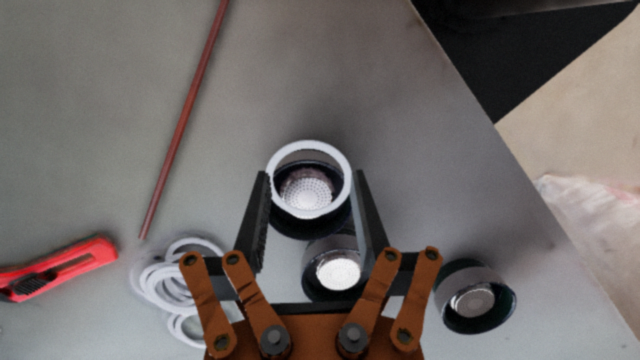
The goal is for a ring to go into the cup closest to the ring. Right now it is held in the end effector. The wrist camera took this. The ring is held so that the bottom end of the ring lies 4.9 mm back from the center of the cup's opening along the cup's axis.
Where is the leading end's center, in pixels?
(308, 180)

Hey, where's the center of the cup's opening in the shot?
(307, 203)

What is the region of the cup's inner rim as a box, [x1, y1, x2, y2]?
[262, 161, 352, 239]

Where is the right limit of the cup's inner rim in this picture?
(352, 202)

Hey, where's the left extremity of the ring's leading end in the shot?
(265, 180)

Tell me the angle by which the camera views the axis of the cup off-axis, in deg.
30

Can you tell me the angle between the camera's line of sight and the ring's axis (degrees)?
30

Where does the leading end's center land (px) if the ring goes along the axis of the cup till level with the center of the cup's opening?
(308, 177)

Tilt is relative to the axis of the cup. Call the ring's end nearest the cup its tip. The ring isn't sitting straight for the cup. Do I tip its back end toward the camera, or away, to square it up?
Toward

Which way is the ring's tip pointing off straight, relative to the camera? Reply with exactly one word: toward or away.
toward

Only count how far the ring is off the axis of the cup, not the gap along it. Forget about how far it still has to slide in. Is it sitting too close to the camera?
Yes

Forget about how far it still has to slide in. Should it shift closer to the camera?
No
